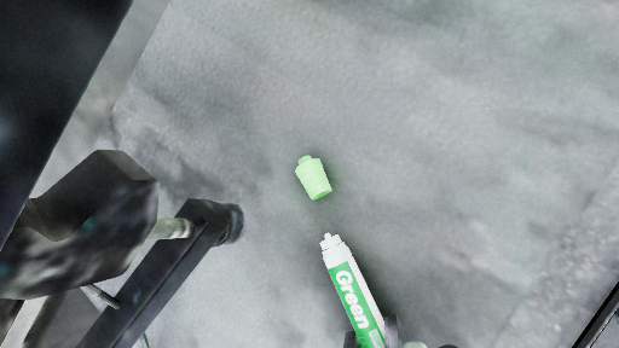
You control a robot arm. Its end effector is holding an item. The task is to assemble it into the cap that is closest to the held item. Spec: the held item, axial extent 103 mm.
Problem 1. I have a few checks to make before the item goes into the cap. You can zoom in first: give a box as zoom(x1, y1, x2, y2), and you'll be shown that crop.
zoom(220, 130, 390, 300)
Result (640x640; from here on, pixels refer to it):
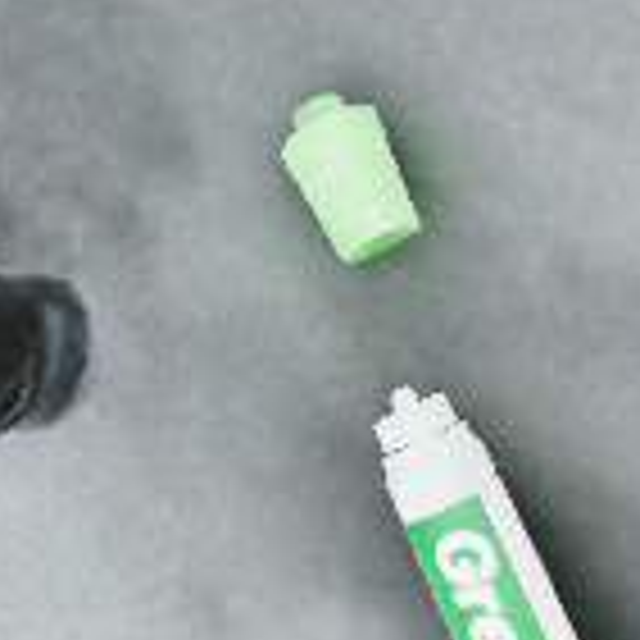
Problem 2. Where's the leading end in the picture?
(399, 388)
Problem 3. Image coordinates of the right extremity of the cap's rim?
(416, 225)
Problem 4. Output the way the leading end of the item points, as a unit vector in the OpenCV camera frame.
[-0.41, -0.87, 0.28]
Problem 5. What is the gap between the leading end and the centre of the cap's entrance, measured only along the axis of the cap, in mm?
24.4 mm
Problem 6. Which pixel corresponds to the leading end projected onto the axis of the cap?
(443, 368)
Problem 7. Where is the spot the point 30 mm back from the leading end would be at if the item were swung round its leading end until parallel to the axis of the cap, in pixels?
(480, 560)
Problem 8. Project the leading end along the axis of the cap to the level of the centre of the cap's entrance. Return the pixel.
(337, 259)
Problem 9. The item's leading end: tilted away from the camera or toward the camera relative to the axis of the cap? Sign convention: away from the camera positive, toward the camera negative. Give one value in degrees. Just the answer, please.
1
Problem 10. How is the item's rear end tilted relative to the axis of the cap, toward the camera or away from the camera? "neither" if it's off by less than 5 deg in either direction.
neither
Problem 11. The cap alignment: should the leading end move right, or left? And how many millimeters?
right, 8.3 mm
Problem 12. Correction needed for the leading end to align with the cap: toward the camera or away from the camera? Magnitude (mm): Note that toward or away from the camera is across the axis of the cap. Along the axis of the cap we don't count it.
Can't tell exactly from this view: somewhere between 13.0 mm toward and 6.0 mm away. A closer look or another angle would help.
